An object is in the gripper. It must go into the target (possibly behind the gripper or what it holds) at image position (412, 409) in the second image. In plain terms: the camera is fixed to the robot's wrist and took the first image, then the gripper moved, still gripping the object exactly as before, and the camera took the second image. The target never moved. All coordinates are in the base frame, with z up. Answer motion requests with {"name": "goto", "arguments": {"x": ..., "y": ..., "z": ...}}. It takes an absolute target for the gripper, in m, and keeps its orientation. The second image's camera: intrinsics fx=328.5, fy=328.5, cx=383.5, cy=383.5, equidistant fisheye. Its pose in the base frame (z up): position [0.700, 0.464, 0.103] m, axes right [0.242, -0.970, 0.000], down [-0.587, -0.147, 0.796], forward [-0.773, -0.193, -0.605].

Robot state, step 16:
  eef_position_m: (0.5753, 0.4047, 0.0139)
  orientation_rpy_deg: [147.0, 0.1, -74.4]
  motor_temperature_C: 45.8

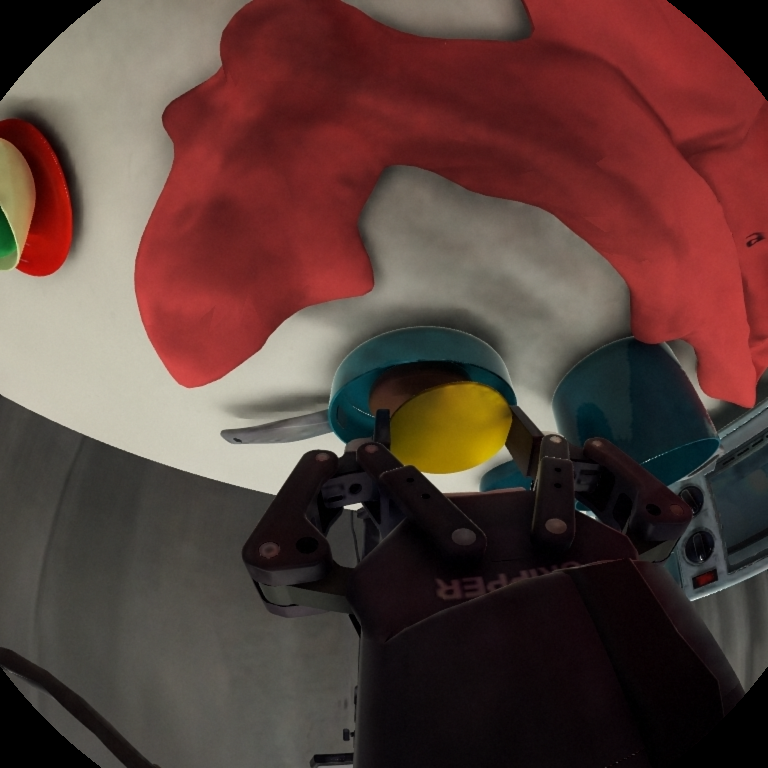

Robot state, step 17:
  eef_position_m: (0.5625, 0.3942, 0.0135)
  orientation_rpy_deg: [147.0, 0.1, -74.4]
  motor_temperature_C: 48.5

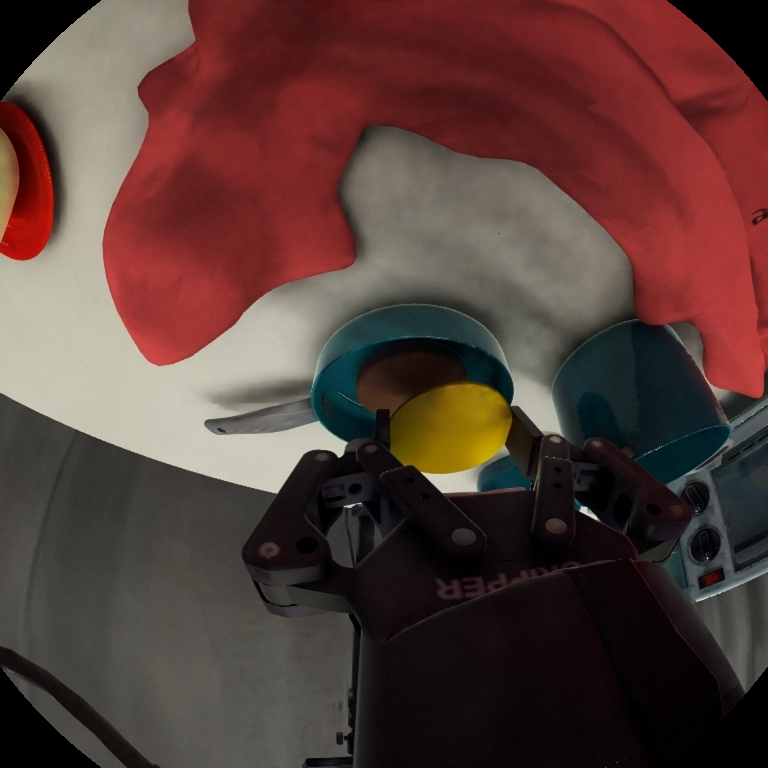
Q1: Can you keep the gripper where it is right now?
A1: {"name": "goto", "arguments": {"x": 0.5625, "y": 0.3942, "z": 0.0135}}
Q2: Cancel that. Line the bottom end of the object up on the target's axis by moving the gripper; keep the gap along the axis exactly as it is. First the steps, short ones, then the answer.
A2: Now at (0.5625, 0.3942, 0.0135)
Move by (-0.0110, 0.0156, 0.0000)
x: 0.5625 - 0.0110 = 0.5515
y: 0.3942 + 0.0156 = 0.4098
z: 0.0135 + 0.0000 = 0.0135
So: {"name": "goto", "arguments": {"x": 0.5515, "y": 0.4098, "z": 0.0135}}
